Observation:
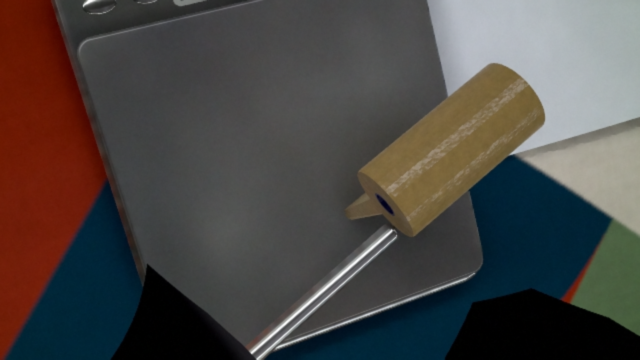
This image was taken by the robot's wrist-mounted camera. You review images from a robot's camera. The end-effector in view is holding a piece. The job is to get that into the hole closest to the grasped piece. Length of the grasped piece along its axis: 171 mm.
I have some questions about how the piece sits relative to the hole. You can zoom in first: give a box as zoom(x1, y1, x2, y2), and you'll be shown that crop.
zoom(320, 170, 470, 320)
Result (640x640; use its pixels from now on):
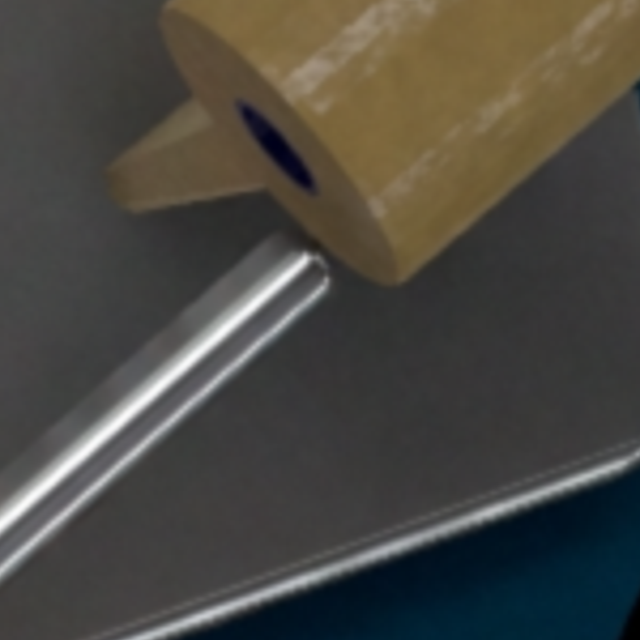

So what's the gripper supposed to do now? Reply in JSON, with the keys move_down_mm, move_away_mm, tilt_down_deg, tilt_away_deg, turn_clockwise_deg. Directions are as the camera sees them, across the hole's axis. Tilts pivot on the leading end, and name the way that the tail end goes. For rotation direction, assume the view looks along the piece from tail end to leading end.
{"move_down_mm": -5.3, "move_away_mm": -1.7, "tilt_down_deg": -1, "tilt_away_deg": 0, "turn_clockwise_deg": 0}
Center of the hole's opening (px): [276, 147]
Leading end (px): [317, 251]
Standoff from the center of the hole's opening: 1.5 mm
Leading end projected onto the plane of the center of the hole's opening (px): [340, 232]
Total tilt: 1°
